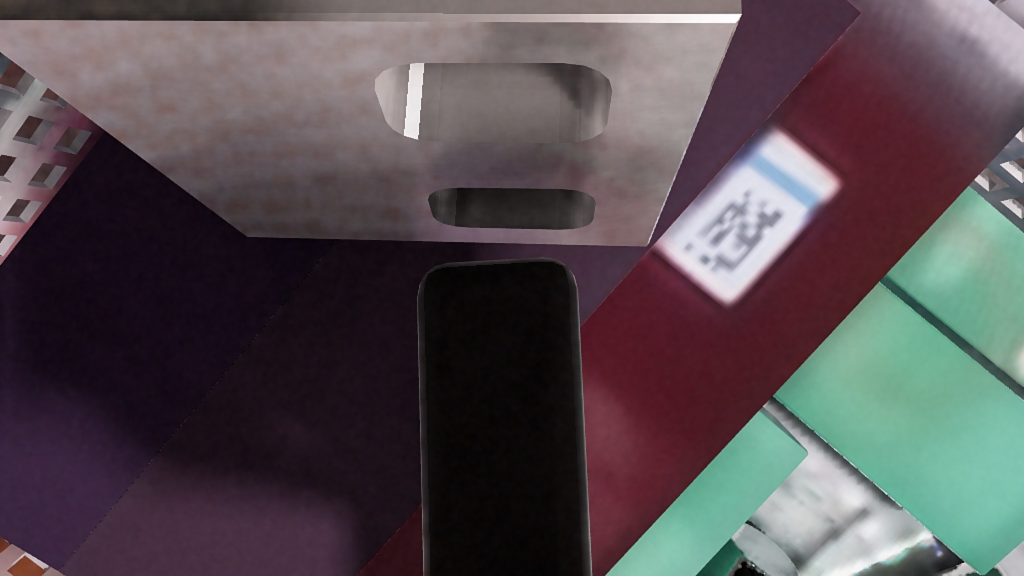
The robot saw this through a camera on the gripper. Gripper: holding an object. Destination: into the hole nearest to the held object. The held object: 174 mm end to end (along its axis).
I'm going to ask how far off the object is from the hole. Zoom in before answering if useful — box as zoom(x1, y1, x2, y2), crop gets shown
zoom(200, 26, 750, 576)
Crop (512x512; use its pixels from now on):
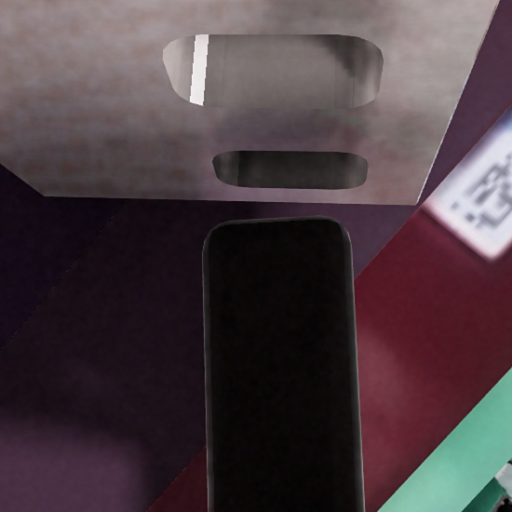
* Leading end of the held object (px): (275, 223)
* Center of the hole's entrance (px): (289, 171)
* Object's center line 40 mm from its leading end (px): (285, 483)
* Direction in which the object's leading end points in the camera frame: [-0.04, -0.97, 0.22]
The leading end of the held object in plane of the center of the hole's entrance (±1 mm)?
No
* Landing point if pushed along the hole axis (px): (277, 178)
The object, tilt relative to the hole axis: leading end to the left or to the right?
Left
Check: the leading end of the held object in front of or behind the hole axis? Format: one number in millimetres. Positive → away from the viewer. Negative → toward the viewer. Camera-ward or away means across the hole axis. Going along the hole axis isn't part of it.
+4.0
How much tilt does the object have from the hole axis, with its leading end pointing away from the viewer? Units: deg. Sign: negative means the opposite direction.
-1
